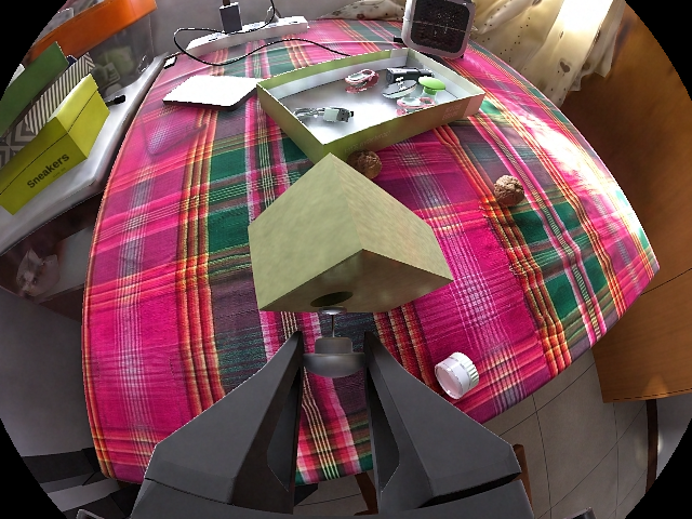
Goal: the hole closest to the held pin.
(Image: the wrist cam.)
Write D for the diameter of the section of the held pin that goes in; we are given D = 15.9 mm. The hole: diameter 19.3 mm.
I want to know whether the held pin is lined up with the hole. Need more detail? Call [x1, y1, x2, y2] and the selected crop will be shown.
[260, 270, 420, 430]
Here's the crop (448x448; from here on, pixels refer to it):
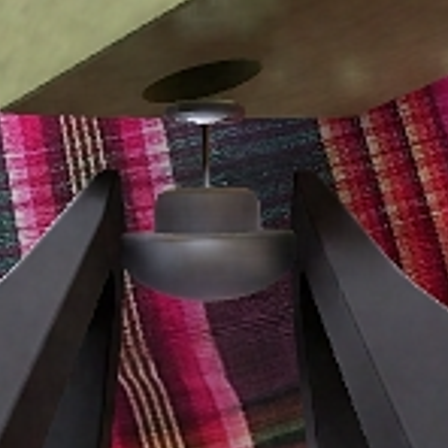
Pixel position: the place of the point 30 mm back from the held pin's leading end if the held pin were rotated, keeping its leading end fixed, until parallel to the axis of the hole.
(256, 293)
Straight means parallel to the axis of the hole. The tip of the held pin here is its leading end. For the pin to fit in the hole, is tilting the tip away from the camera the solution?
Yes
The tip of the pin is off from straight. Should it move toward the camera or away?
away
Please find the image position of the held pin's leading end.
(204, 102)
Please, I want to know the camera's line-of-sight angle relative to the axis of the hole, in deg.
75°
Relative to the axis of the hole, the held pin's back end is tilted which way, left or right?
Left
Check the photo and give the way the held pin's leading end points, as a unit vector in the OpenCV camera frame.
[-0.03, -0.95, 0.31]
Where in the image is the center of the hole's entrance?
(202, 82)
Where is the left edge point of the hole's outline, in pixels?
(142, 97)
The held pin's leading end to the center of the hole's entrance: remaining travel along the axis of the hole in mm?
3.3 mm
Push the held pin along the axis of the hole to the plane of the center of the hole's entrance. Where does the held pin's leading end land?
(199, 82)
